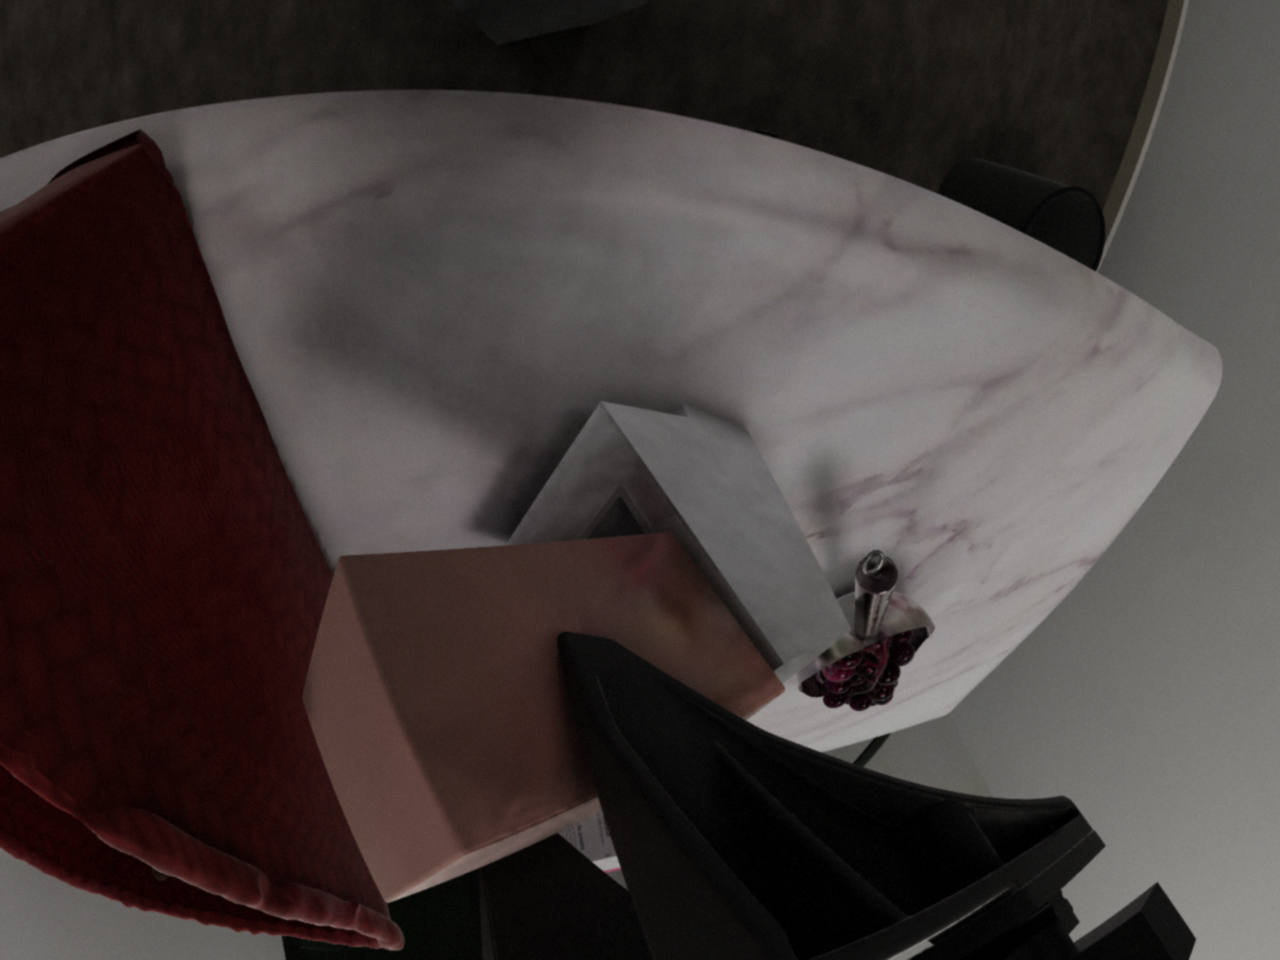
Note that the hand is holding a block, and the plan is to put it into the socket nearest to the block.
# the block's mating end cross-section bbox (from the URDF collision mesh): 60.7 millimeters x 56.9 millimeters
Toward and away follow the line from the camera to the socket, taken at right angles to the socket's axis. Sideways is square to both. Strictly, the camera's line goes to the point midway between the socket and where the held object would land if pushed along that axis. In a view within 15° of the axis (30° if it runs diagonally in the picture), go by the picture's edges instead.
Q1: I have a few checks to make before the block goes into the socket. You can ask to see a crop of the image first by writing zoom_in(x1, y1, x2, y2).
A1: zoom_in(320, 220, 1060, 960)
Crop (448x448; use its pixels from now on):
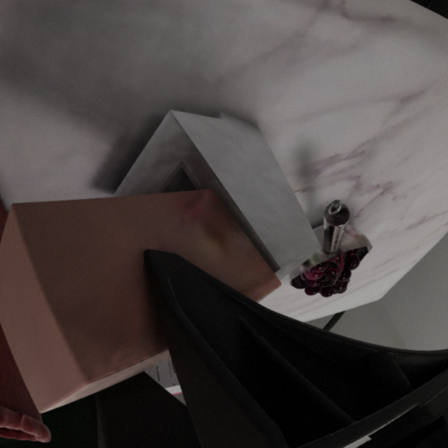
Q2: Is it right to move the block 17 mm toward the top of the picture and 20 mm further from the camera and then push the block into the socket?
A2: Yes. It's already straight, so go ahead.
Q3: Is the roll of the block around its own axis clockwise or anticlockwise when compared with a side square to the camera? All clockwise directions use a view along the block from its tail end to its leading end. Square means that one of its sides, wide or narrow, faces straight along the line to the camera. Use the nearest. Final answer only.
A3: Anticlockwise
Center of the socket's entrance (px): (177, 243)
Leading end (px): (209, 269)
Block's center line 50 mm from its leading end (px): (131, 295)
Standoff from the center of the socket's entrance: 1 mm
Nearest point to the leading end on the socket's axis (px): (175, 243)
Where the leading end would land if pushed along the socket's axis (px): (211, 268)
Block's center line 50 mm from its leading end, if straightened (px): (129, 292)
